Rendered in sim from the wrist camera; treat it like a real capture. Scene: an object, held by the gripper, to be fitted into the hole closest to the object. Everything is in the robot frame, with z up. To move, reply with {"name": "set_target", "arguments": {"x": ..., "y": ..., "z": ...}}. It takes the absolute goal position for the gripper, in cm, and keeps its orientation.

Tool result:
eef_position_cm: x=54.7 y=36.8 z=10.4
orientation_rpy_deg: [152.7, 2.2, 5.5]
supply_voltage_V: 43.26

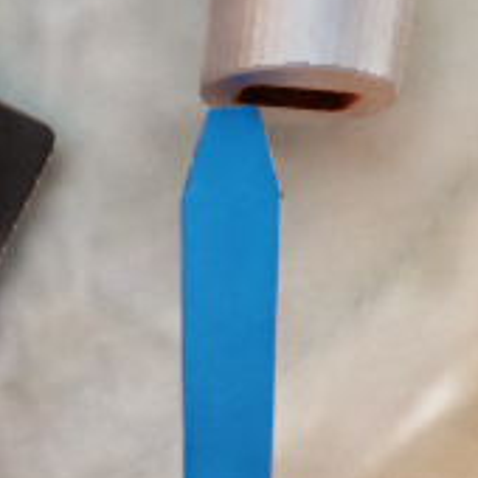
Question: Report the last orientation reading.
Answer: [152.7, 2.2, 5.5]
